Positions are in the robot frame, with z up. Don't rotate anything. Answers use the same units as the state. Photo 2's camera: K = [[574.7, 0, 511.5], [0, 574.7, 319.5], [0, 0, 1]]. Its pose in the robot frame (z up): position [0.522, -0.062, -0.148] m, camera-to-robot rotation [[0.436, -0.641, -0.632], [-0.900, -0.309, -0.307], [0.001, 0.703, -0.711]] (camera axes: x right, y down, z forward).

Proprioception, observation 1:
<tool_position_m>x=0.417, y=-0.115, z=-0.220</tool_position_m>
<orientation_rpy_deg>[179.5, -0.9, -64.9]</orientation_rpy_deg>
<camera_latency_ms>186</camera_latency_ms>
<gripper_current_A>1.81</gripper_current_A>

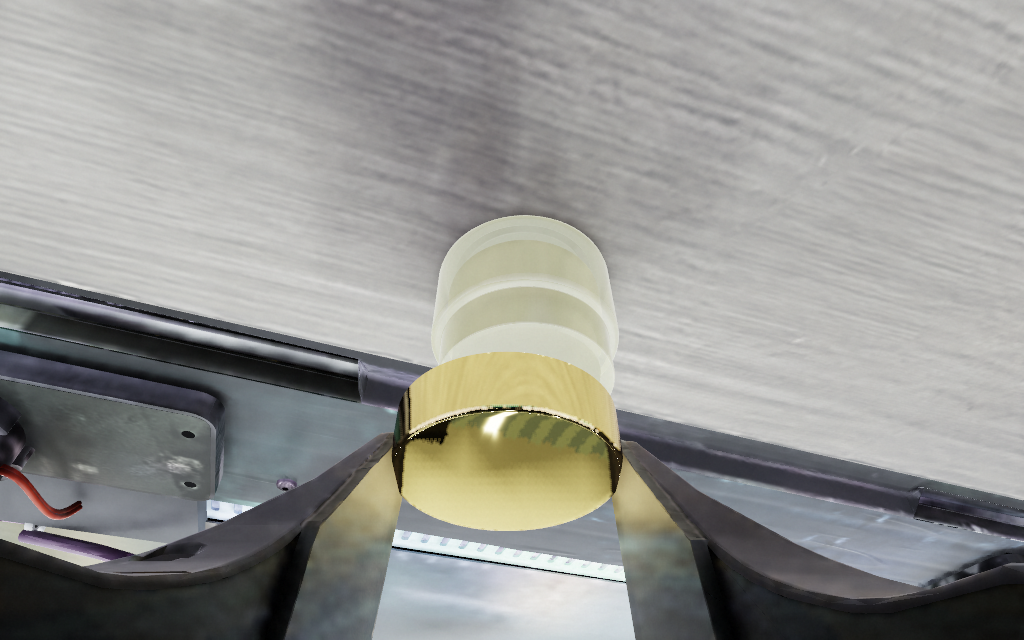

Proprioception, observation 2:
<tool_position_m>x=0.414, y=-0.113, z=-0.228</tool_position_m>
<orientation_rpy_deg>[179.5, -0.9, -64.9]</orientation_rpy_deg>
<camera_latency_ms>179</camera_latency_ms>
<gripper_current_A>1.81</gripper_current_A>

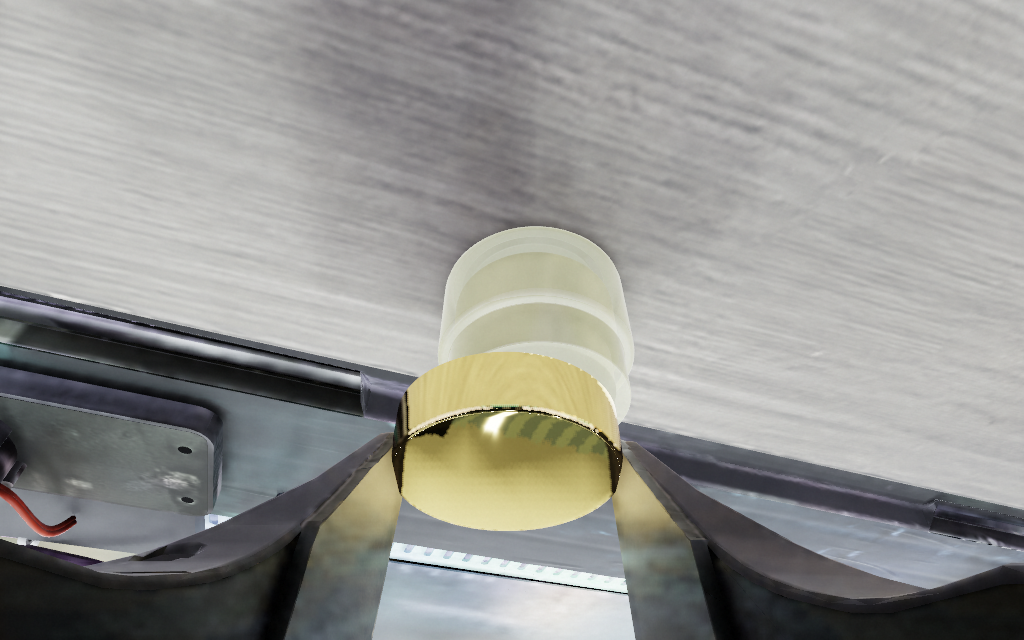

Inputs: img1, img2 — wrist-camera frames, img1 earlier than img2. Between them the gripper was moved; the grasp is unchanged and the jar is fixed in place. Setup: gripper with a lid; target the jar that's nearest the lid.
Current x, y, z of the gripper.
x=0.414, y=-0.113, z=-0.228
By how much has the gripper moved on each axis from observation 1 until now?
x=-0.003, y=0.002, z=-0.008
